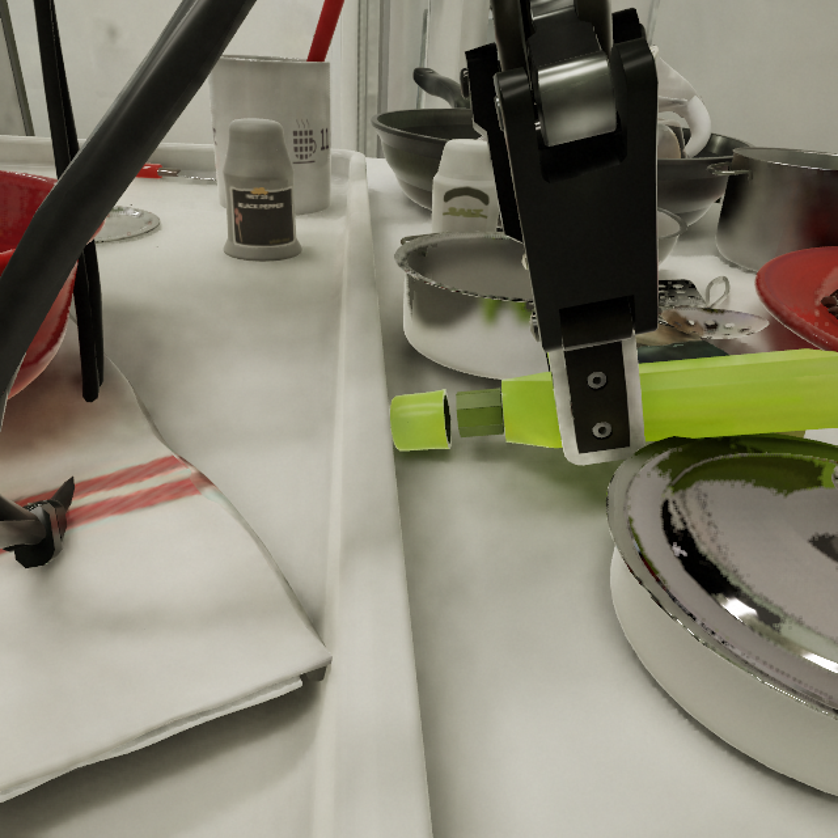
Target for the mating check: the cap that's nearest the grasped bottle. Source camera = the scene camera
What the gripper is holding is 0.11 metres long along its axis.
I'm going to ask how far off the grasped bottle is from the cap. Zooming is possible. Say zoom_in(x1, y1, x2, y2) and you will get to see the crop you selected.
zoom_in(410, 330, 560, 480)
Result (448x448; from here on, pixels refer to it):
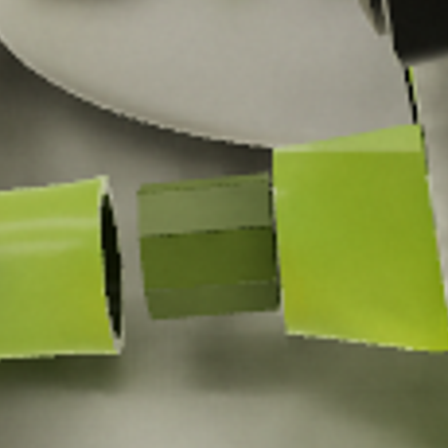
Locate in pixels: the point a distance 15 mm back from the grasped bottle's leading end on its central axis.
(288, 240)
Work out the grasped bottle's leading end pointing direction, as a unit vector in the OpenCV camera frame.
[-0.98, 0.08, 0.16]
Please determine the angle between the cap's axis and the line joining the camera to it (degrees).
83.3
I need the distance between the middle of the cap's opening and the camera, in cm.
21.9 cm
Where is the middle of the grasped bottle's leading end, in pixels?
(146, 251)
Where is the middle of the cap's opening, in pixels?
(111, 265)
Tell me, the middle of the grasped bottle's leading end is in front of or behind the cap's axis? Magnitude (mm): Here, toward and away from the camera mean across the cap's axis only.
Can't tell exactly from this view: somewhere between 13.0 mm in front and 2.0 mm behind. A closer look or another angle would help.
